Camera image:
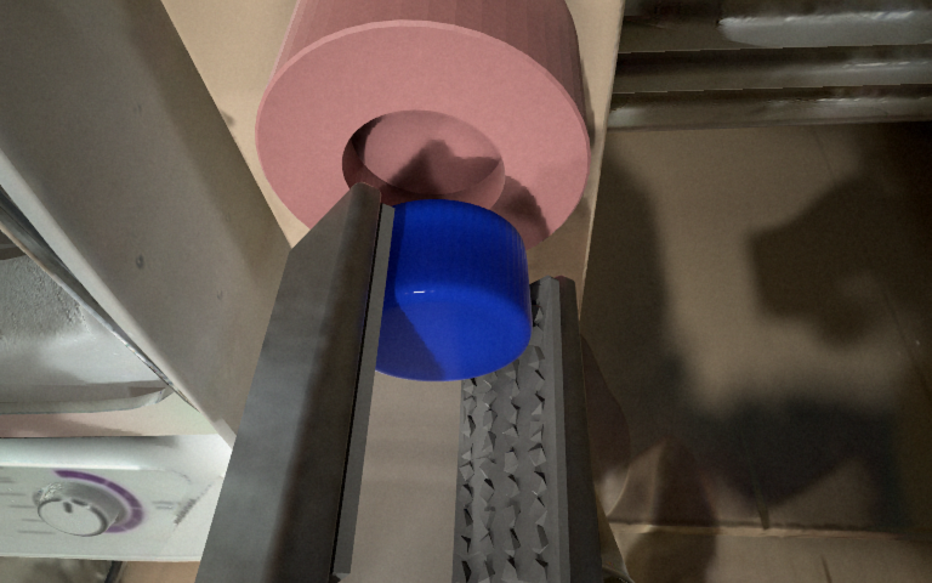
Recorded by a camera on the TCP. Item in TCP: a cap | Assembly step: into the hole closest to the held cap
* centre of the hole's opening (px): (423, 176)
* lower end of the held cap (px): (436, 259)
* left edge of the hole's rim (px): (341, 166)
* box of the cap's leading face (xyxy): [346, 198, 525, 307]
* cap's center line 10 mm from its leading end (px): (436, 308)
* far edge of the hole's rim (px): (419, 228)
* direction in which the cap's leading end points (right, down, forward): [-0.03, -0.83, 0.55]
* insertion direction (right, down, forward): [0.04, -0.83, 0.56]
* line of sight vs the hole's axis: 45°
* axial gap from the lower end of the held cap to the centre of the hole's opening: 21.2 mm
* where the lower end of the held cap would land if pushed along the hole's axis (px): (444, 173)
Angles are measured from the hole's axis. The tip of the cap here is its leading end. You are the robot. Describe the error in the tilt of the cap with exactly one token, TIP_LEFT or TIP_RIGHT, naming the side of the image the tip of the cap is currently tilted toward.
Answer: TIP_LEFT
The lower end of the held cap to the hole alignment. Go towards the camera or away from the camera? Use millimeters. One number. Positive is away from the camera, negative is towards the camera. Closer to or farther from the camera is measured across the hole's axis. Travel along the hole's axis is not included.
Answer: 1.3
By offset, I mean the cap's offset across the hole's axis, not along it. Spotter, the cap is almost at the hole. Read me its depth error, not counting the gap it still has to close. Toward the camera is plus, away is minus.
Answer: +1.3 mm
